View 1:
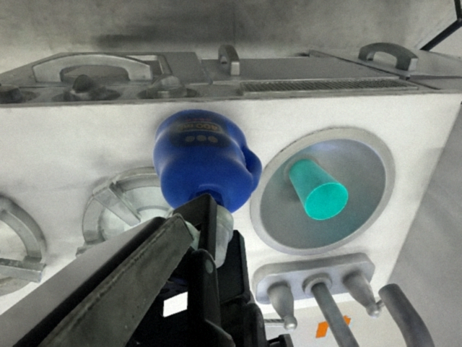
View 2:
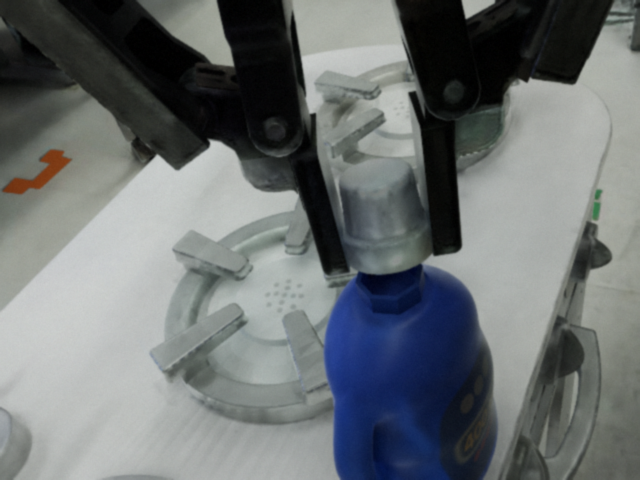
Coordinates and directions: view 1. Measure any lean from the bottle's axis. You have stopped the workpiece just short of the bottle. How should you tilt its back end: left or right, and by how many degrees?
Right, 13°
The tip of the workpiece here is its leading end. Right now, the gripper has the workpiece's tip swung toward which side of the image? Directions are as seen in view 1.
Right
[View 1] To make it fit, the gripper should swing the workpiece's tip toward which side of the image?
Left
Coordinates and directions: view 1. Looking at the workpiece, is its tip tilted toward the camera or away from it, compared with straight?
toward
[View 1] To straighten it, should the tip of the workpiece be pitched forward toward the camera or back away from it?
The tip should be pitched back away from the camera.
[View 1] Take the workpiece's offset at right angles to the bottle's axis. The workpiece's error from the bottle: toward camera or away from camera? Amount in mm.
Toward camera, 2 mm.
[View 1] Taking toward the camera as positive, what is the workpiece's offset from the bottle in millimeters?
2 mm
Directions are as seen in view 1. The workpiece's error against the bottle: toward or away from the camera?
Toward
